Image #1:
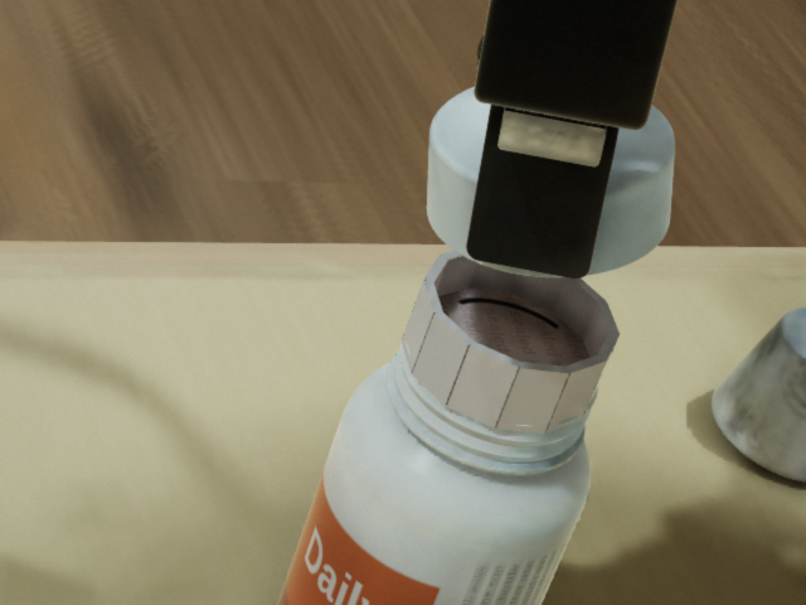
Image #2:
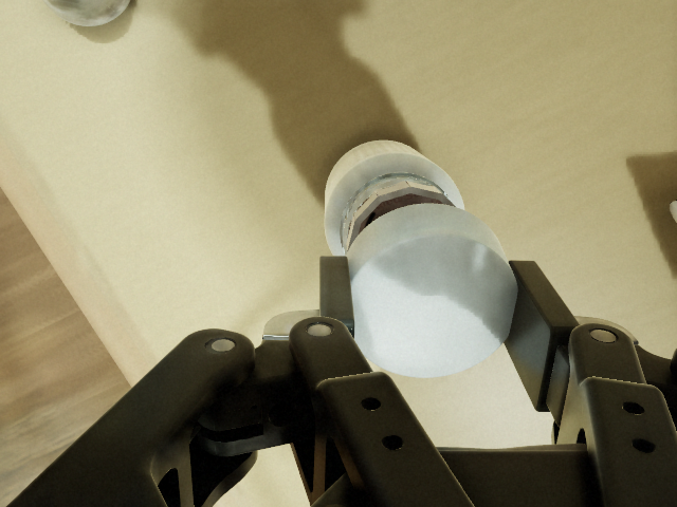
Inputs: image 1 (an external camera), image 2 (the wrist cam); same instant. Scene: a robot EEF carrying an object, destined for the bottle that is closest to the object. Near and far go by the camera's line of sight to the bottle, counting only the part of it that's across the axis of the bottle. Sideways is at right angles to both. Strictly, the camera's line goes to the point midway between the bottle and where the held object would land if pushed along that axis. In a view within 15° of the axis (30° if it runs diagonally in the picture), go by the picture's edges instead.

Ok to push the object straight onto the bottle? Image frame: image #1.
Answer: No. Tilt the object's tail end 15° right, pivoting on its leading end. Move the object 1.9 mm right. Then slide it straight on.
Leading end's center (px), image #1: x=548, y=212
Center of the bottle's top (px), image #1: x=522, y=306
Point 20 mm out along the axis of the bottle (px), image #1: x=555, y=221
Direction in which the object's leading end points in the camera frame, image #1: [-0.01, 0.83, 0.55]
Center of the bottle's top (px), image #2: x=410, y=249
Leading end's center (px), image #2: x=423, y=276
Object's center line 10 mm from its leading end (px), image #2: x=428, y=296
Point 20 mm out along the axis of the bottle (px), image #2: x=420, y=267
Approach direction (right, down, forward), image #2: [-0.02, -0.25, 0.97]
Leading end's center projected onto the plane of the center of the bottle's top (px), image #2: x=412, y=255
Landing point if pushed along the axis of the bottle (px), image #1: x=512, y=305
